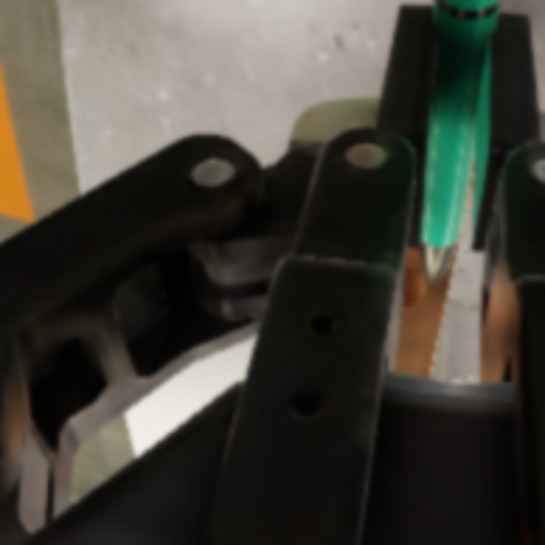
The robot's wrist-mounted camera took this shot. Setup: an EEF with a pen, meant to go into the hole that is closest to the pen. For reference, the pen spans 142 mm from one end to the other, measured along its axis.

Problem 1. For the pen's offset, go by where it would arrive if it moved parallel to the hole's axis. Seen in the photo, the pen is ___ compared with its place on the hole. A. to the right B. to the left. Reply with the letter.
A
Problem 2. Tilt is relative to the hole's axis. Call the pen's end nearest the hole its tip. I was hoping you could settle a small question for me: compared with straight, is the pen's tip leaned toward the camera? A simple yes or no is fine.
No
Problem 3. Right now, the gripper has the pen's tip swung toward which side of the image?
Right
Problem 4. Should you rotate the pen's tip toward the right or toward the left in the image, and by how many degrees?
Toward the left, 2°
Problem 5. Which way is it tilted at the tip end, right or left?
right
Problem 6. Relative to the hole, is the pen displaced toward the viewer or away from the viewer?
Away from the viewer
